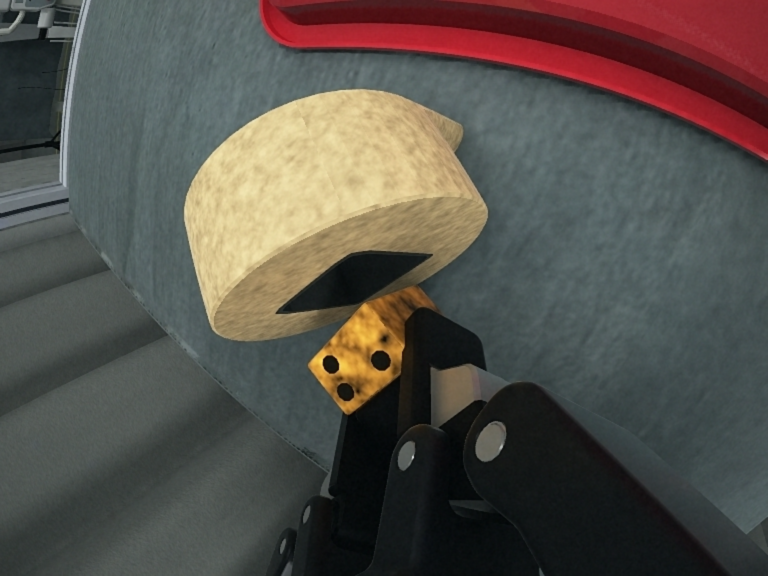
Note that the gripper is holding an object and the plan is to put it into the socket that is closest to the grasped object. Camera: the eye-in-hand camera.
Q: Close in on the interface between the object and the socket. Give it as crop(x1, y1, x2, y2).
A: crop(210, 130, 550, 470)
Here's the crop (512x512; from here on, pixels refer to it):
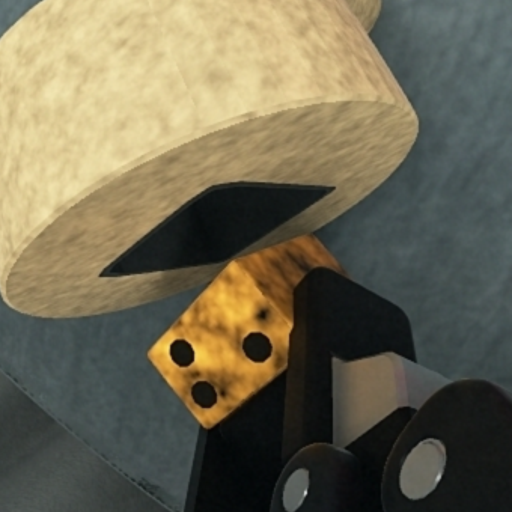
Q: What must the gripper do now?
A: Swing the object's back end 16° to the left, pivoting on its leading end. Turn it 3° anticlockwise, as seen from its back end. Shift the object 2.3 mm to the right and 1.5 mm further from the camera. Then slide it straight in.
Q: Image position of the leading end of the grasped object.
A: [232, 289]
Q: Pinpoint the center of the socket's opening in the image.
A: [220, 231]
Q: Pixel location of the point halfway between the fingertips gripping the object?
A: [299, 348]
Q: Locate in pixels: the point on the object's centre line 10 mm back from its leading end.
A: [265, 328]
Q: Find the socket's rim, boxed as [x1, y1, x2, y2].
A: [100, 185, 330, 276]
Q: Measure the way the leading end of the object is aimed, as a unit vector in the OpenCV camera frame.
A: [-0.64, -0.74, 0.21]
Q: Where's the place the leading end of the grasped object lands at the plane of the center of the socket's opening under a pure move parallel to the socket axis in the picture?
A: [208, 234]
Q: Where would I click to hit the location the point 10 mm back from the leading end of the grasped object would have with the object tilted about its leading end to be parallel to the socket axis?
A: [253, 336]
